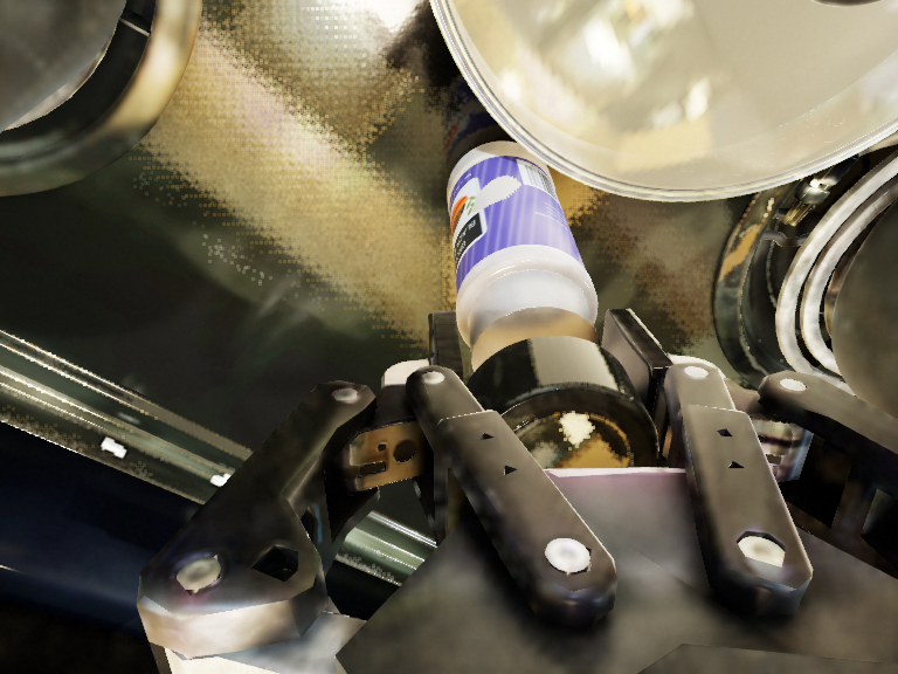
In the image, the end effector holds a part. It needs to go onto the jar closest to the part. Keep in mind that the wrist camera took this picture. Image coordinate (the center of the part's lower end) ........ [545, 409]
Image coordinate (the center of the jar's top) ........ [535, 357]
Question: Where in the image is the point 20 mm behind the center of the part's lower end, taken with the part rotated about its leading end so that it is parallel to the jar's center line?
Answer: [559, 476]
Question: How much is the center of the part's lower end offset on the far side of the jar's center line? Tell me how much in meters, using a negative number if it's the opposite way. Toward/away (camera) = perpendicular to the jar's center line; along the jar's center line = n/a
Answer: -0.007
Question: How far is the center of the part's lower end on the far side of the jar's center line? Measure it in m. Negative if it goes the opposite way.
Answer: -0.007
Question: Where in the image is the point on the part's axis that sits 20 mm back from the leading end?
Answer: [561, 464]
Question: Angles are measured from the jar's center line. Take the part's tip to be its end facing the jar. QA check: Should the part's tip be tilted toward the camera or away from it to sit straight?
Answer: The tip should be tilted 11.1° toward the camera.
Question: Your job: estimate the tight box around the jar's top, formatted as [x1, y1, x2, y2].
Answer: [471, 307, 600, 400]
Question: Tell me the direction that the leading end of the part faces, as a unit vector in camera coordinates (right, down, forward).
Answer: [-0.04, -0.50, 0.86]
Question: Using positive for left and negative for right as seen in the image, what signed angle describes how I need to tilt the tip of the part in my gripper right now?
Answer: -3.0°
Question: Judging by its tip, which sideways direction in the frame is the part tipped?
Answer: Left
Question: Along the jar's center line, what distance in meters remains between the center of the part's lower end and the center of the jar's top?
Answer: 0.026 m
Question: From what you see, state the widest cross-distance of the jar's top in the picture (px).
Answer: 130 px
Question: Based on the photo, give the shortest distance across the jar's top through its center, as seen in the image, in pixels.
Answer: 92 px
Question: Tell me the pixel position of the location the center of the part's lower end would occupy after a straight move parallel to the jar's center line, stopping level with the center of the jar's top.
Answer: [531, 341]
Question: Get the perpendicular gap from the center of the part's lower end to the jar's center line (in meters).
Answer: 0.007 m
